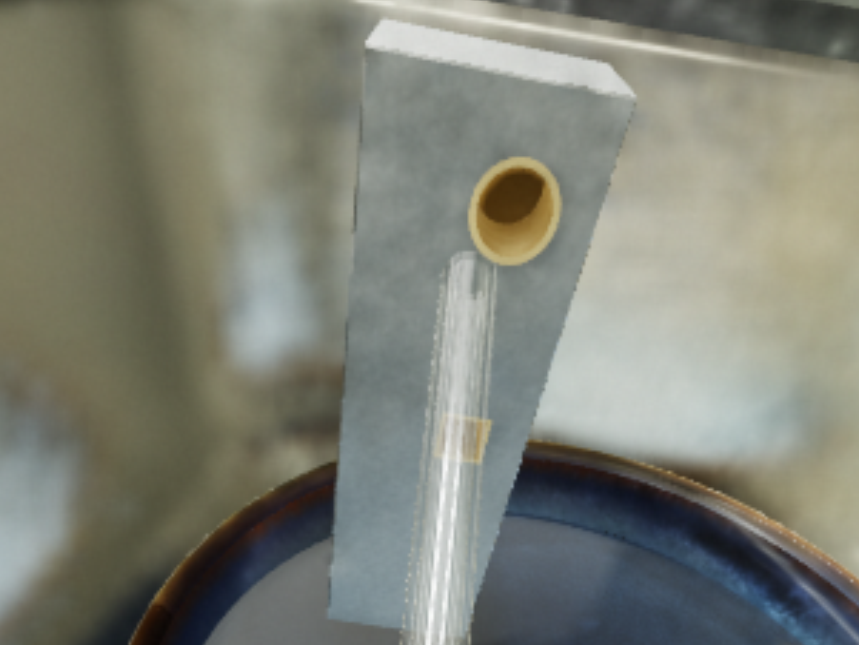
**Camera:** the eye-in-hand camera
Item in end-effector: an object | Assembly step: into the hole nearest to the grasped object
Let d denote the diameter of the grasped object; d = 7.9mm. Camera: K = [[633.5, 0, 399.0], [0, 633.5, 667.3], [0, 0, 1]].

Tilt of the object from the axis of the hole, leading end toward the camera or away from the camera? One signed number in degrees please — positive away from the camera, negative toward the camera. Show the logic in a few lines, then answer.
If it were straight, the object would be seen about 19° from end-on
It's seen about 40° from end-on
Its tail end leans 40 - 19 = 21° away from the camera, so its leading end points toward the camera
So: -21
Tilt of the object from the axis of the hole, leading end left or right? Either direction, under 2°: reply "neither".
right
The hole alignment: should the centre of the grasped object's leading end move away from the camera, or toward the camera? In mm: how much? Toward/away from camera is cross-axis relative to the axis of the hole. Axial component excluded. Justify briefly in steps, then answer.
Leading end at (469, 275), hole at (514, 214)
Gap along the axis ≈ 18.0 mm
Pushed straight in, it lands at (469, 233)
Its miss has a component of 10.0 px away from the camera
Scale that way ≈ 7.32 px/mm
Offset = 10.0 / 7.32 = 1.4 mm
So: toward, 1.4 mm
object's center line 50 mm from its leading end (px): (439, 595)
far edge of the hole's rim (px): (516, 256)
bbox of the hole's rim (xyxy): [476, 166, 553, 257]
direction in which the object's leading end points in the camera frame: [0.11, -0.95, 0.31]
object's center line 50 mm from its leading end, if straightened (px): (471, 478)
